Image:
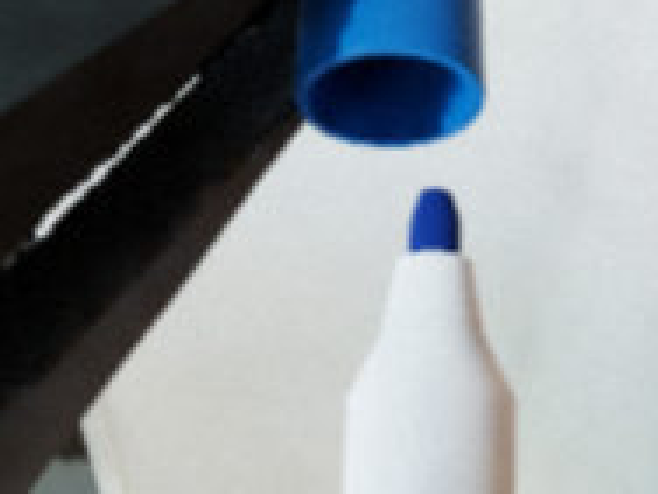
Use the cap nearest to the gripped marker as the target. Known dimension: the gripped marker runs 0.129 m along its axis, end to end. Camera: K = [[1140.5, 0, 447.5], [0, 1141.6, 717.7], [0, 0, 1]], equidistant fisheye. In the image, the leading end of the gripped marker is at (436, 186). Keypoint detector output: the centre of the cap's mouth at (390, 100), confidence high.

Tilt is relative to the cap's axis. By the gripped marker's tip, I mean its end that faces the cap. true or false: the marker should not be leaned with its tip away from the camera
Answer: false

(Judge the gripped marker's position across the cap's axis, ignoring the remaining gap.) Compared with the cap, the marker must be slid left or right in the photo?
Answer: Left

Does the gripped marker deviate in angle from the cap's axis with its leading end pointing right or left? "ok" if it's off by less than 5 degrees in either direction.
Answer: ok

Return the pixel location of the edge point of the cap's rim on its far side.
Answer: (391, 142)

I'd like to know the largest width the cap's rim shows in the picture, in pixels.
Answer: 167 px

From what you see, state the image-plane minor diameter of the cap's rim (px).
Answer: 88 px

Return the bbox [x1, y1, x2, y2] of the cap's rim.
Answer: [306, 54, 473, 142]

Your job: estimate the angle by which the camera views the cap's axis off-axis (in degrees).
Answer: 57 degrees

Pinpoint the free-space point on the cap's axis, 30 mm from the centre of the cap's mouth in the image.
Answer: (387, 448)

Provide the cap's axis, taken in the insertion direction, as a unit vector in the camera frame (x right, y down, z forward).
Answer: [-0.01, -1.00, 0.04]

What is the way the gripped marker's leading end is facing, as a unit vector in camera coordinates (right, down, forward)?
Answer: [0.02, -1.00, -0.08]

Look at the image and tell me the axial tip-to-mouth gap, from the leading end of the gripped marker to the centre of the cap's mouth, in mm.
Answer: 8.1 mm

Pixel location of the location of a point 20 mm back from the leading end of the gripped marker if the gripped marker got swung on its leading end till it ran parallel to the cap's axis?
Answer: (437, 424)

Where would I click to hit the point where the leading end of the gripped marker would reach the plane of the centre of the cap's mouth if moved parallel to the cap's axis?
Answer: (435, 102)

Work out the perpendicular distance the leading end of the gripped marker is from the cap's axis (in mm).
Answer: 3.6 mm
